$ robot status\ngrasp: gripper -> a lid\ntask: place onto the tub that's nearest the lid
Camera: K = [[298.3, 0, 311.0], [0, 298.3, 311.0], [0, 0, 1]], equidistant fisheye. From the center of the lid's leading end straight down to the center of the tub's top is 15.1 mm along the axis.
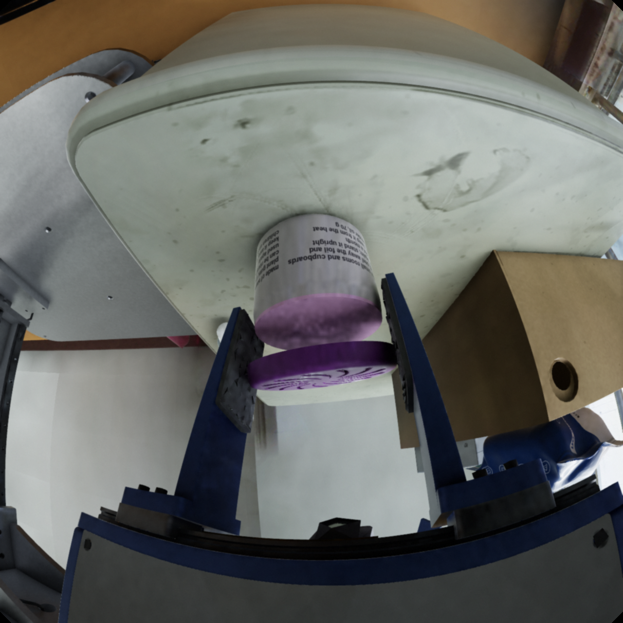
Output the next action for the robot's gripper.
Tilt the lid's rear end 2° to the left and 8° toward the viewer, pivoting on its leading end. Then slide it straight on.
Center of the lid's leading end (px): (321, 361)
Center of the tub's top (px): (319, 329)
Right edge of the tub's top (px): (382, 322)
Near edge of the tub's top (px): (315, 297)
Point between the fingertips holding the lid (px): (317, 314)
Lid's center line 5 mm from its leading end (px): (323, 373)
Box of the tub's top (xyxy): [256, 297, 382, 351]
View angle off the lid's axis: 80°
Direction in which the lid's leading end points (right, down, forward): [-0.13, -0.93, 0.34]
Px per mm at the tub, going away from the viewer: 0.9
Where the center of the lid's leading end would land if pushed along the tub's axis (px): (318, 328)
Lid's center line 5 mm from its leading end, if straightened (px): (322, 372)
